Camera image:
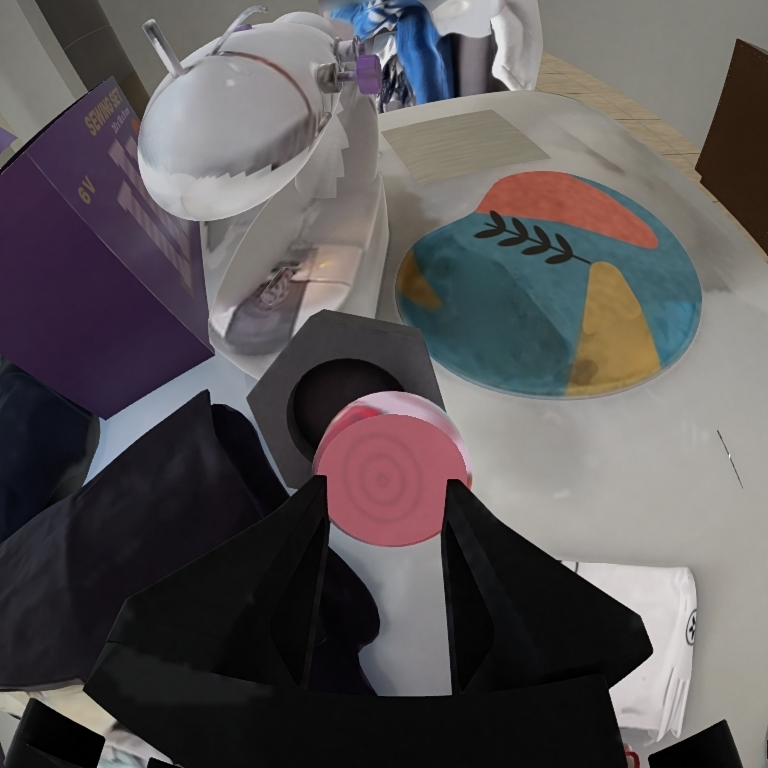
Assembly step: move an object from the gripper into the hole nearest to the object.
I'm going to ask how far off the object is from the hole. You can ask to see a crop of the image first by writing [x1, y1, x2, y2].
[230, 240, 540, 550]
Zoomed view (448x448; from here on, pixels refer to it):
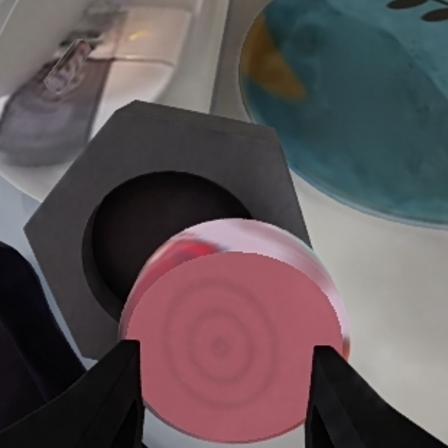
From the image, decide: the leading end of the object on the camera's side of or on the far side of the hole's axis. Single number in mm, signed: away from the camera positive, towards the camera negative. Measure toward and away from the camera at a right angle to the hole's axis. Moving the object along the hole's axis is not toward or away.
2.6
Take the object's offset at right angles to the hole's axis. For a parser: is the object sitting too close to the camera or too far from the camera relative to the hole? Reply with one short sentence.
It is too far from the camera.
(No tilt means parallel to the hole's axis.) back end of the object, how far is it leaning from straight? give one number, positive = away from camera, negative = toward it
-3°
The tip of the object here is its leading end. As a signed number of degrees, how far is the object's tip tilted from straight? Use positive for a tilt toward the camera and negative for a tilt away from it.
-3°
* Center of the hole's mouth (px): (171, 262)
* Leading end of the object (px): (234, 316)
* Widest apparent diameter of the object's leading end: 203 px
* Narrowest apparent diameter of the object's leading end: 183 px
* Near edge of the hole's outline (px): (184, 172)
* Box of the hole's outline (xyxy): [81, 170, 265, 342]
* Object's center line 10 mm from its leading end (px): (234, 336)
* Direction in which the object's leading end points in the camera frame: [0.02, -0.24, 0.97]
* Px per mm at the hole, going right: 3.9
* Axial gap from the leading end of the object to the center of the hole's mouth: 19.4 mm
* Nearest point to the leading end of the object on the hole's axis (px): (161, 294)
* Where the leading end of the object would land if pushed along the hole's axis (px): (235, 281)
